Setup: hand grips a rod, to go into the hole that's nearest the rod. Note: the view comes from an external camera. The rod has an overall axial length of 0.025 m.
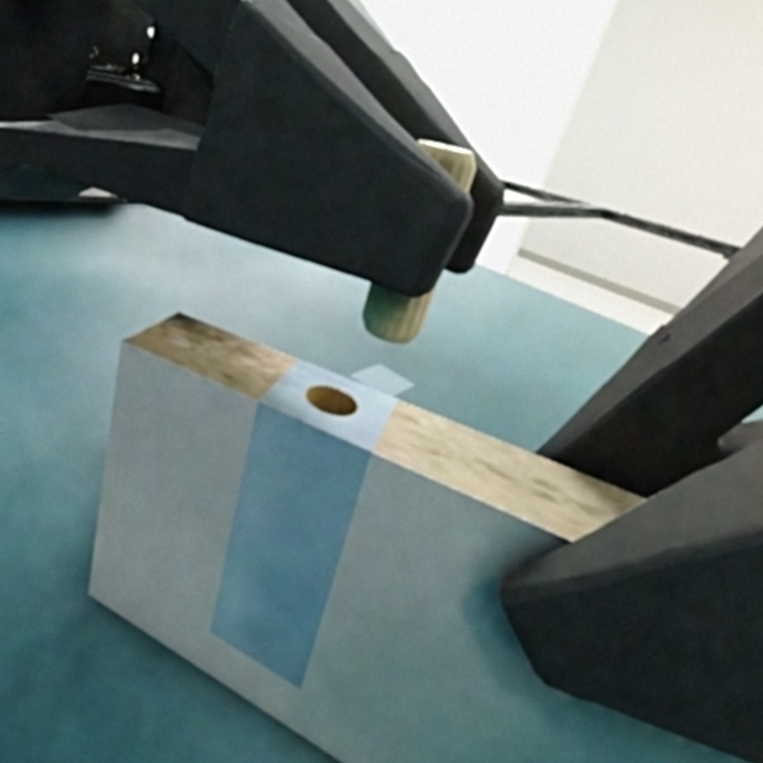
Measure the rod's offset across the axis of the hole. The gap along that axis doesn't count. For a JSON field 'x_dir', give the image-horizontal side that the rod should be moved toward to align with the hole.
left

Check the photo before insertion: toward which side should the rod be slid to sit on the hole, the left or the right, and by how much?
The left, 4 mm

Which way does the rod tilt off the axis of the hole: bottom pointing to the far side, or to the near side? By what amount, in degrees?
0°

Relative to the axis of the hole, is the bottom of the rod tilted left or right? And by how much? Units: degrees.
right, 1°

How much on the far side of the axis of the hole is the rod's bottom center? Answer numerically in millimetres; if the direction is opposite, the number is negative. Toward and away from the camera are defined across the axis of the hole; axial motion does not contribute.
-2

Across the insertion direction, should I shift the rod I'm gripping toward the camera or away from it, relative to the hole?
I should shift it away from the camera.

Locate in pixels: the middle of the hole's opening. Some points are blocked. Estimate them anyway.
(331,400)

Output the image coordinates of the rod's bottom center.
(387,332)

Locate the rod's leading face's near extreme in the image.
(385,343)

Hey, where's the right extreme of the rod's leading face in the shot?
(417,341)

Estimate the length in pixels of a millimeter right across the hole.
6.9

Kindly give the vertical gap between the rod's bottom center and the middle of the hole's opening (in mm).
14 mm

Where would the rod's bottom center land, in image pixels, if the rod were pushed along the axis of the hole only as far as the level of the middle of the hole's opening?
(359,417)

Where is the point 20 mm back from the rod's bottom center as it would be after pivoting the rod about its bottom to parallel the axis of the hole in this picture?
(435,186)
